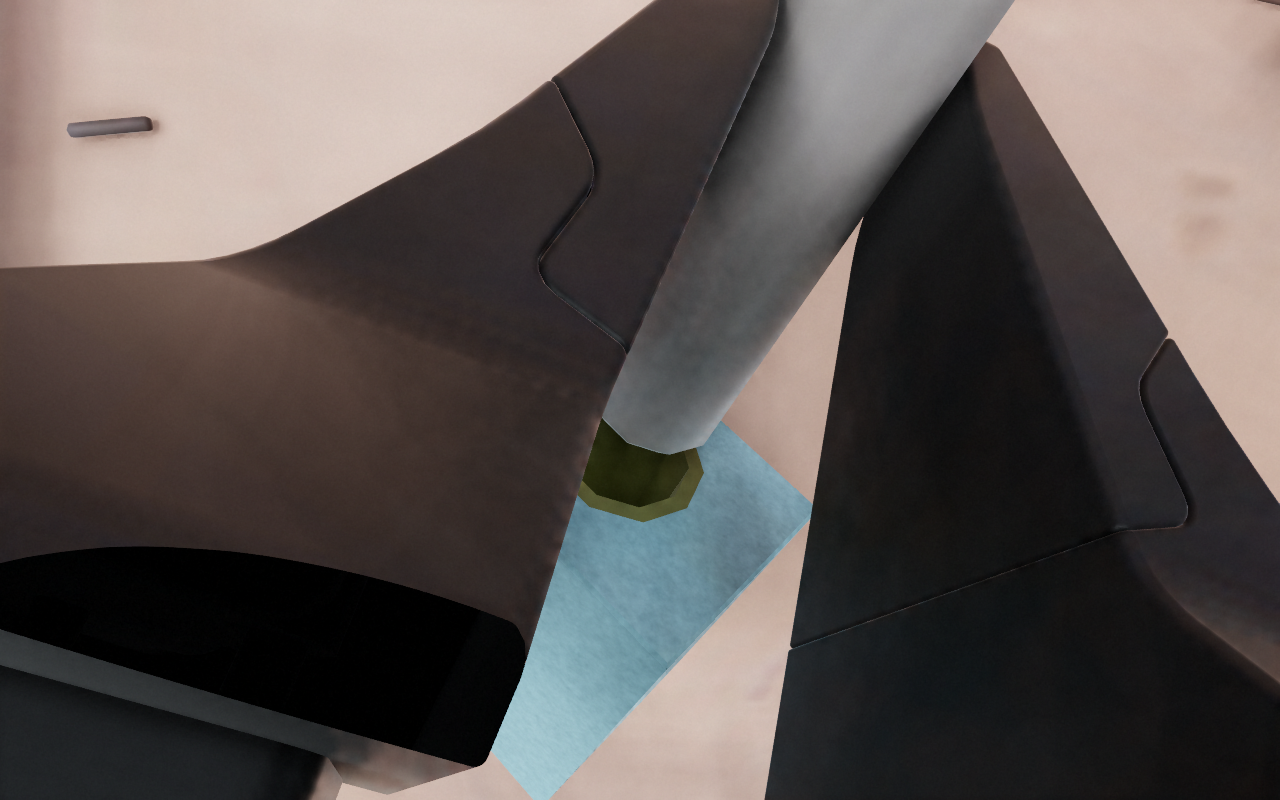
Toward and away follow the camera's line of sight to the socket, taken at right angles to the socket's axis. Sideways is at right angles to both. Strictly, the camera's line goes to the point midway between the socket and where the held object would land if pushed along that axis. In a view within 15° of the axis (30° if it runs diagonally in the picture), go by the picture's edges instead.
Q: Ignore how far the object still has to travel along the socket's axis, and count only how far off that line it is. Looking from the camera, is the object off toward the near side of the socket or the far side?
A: Far side
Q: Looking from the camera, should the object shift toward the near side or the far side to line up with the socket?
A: Near side
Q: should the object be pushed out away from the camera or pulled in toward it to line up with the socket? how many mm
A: pulled in toward the camera, 2.8 mm
